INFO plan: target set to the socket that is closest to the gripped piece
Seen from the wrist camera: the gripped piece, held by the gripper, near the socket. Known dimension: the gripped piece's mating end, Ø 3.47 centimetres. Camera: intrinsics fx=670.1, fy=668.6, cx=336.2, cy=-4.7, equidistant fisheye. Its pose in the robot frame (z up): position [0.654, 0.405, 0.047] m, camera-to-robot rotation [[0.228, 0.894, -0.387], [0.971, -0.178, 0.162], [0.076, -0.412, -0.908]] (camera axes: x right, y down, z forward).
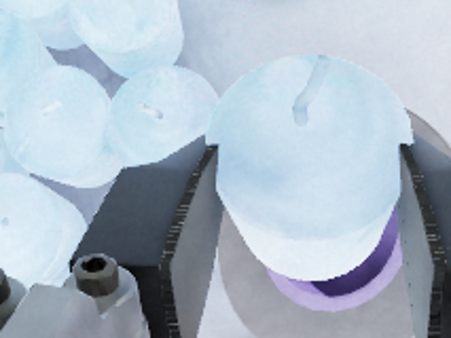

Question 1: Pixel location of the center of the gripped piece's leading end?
[312, 214]
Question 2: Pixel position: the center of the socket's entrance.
[332, 228]
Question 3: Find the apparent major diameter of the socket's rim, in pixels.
140
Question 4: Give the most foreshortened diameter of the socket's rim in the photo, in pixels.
123
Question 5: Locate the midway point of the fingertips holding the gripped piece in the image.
[310, 138]
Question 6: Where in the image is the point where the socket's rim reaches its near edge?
[392, 252]
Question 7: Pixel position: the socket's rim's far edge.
[278, 204]
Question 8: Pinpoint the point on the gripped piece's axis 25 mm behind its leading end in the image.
[310, 173]
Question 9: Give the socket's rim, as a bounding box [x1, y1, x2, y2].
[271, 161, 398, 297]
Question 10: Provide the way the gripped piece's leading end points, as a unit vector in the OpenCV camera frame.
[-0.02, 0.62, 0.78]
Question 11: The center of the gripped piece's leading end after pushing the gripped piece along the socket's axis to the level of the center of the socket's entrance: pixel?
[338, 225]
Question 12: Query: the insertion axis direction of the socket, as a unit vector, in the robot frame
[0.23, 0.47, -0.85]
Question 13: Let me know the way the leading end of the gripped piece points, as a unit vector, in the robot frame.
[0.25, 0.00, -0.97]
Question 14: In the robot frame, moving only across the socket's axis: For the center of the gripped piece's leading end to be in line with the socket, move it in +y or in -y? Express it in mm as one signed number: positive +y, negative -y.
-1.5
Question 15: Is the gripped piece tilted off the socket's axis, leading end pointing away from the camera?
Yes
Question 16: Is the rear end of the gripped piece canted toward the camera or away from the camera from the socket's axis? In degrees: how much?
22.5° toward
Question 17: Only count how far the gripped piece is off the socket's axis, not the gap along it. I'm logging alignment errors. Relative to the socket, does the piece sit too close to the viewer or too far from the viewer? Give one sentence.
It sits too close to the viewer.
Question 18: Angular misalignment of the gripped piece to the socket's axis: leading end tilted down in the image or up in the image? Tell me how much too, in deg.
17.6° down
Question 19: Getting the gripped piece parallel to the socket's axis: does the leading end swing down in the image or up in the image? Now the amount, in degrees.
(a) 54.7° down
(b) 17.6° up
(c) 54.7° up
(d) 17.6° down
b
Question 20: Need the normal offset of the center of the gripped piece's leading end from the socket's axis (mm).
1.7
